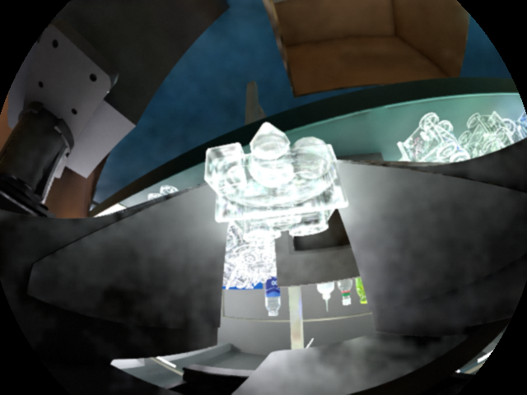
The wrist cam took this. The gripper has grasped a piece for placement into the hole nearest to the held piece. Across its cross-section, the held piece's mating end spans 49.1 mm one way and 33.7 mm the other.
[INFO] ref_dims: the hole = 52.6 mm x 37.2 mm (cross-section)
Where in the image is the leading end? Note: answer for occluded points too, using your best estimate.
(283, 213)
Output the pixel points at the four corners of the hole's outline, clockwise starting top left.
(289, 205), (353, 196), (363, 242), (294, 252)
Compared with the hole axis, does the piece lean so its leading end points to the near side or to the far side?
far side
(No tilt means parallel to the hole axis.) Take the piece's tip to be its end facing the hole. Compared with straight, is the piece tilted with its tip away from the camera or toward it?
It's tilted with its tip away from the camera.
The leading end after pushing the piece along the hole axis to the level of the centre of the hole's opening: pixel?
(286, 225)
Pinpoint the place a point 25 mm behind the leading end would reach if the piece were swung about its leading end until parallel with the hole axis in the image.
(278, 195)
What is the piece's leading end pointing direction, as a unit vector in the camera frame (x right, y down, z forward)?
[0.17, 0.39, 0.90]
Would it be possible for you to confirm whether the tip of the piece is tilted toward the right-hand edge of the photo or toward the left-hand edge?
It is tilted toward the left-hand edge.
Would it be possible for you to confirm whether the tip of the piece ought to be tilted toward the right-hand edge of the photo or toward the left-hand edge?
It ought to be tilted toward the right-hand edge.
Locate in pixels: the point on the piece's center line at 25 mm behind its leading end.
(279, 198)
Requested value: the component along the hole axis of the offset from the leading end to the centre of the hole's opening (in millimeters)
24.3
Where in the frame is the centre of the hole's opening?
(326, 223)
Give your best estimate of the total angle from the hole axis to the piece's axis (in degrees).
3
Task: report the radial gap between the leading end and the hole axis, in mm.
30.1
